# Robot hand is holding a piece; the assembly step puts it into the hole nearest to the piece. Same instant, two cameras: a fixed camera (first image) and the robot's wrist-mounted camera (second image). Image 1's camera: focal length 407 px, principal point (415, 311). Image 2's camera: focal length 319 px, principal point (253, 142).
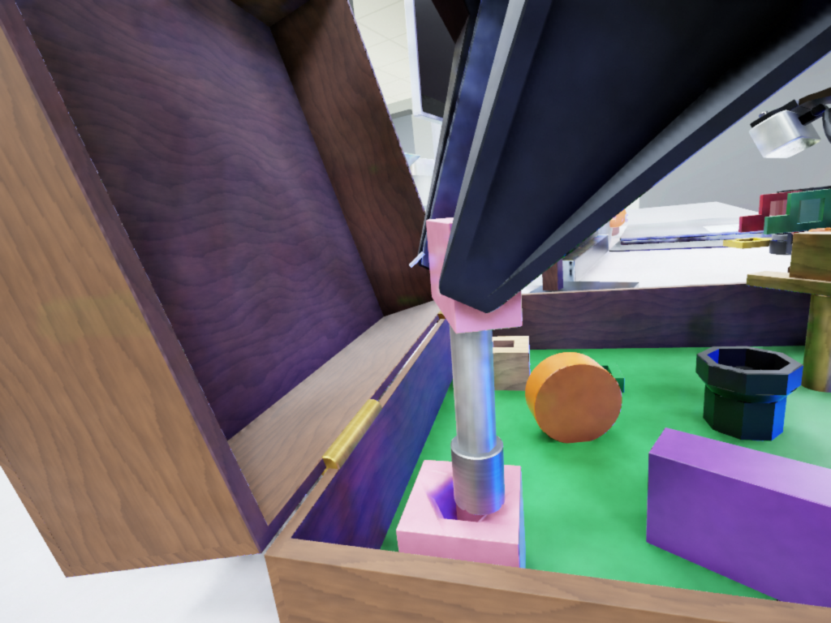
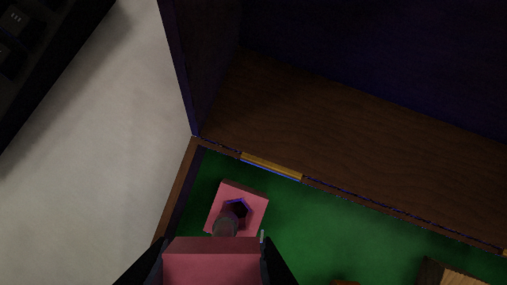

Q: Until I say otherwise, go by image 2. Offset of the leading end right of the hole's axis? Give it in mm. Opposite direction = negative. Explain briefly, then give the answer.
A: Leading end at (227, 222), hole at (236, 215)
Gap along the axis ≈ 2.0 mm
Pushed straight in, it lands at (227, 221)
Its miss has a component of 8.6 px left
Scale that way ≈ 2.0 px/mm
Offset = 8.6 / 2.0 = 4.3 mm
=> -4.3
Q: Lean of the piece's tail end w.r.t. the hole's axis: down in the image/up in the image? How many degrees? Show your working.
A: Leading end at (227, 222)
50 mm back along its center line: (215, 258)
If it were straight, that would be at (217, 255)
The difference has a component of 3.4 px down in the image
At about 2.99 px/mm, that's 3.4 / 2.99 = 1.1 mm
Its tail end leans asin(1.1 / 50) = 1° that way, so its leading end points up in the image
=> 1° down
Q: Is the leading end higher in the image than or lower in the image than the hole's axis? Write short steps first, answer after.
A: Leading end at (227, 222), hole at (236, 215)
Gap along the axis ≈ 2.0 mm
Pushed straight in, it lands at (227, 221)
Its miss has a component of 5.7 px down in the image
Scale that way ≈ 2.01 px/mm
Offset = 5.7 / 2.01 = 2.8 mm
=> lower
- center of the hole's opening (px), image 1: (464, 494)
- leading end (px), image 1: (479, 497)
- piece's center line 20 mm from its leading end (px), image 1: (475, 418)
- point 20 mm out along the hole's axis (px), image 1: (456, 418)
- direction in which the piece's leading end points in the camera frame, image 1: [0.08, 0.97, 0.24]
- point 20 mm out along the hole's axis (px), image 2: (234, 224)
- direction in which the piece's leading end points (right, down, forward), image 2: [-0.01, 0.00, 1.00]
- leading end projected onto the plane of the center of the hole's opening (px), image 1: (480, 505)
